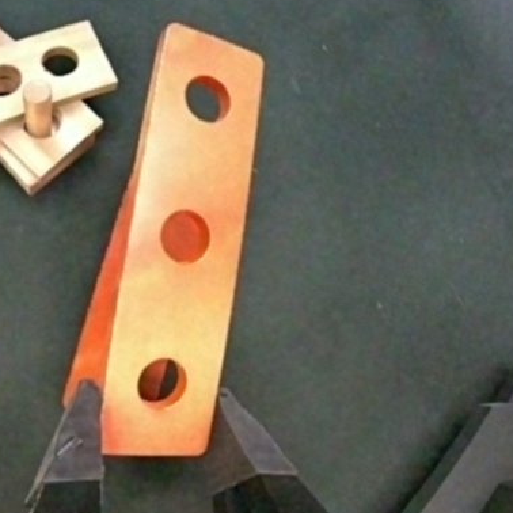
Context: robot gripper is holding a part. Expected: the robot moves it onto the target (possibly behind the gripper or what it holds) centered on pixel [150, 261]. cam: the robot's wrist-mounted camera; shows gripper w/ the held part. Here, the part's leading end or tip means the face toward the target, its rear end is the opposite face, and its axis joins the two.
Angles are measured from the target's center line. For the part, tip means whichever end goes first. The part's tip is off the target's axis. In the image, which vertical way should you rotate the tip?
Down

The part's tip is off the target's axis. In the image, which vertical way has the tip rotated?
Up

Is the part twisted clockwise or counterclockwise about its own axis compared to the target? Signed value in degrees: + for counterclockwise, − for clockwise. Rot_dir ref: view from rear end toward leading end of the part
+9

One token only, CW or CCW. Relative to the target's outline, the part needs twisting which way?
CW

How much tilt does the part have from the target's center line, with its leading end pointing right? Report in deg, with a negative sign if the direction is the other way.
-8

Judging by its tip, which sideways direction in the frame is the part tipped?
Left

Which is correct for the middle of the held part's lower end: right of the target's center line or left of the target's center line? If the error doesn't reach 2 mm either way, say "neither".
neither

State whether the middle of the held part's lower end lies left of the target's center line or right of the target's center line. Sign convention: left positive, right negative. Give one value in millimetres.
0

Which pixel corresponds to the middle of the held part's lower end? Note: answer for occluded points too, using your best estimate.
(180, 239)

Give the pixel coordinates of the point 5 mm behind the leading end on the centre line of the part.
(188, 239)

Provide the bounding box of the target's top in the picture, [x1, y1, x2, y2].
[59, 108, 229, 432]

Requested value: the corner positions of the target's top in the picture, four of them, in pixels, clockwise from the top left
(153, 108), (229, 137), (148, 432), (59, 409)

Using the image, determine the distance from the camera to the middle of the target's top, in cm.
15.0 cm

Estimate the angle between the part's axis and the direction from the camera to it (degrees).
23°

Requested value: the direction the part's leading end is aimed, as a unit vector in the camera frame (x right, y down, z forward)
[-0.35, -0.12, 0.93]

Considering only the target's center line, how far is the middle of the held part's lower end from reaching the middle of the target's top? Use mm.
Unclear from nearly end-on: about 33 to 49 mm. A side view would settle it.

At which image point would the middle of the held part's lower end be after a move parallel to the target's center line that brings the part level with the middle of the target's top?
(149, 262)
